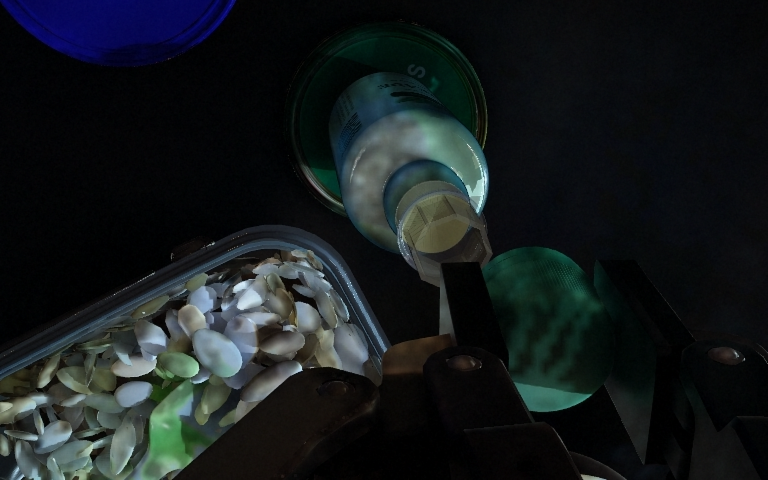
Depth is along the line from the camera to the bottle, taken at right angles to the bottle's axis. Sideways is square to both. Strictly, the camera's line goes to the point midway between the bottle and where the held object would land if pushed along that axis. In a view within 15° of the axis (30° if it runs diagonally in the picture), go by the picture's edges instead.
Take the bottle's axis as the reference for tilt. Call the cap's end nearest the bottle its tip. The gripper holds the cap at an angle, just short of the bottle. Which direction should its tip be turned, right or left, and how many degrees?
Left, 5 degrees
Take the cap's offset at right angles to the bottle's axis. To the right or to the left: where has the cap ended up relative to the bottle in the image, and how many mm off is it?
To the right, 8.7 mm
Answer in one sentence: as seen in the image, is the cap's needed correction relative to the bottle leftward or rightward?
Its needed correction is leftward.
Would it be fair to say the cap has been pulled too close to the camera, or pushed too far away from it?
pulled
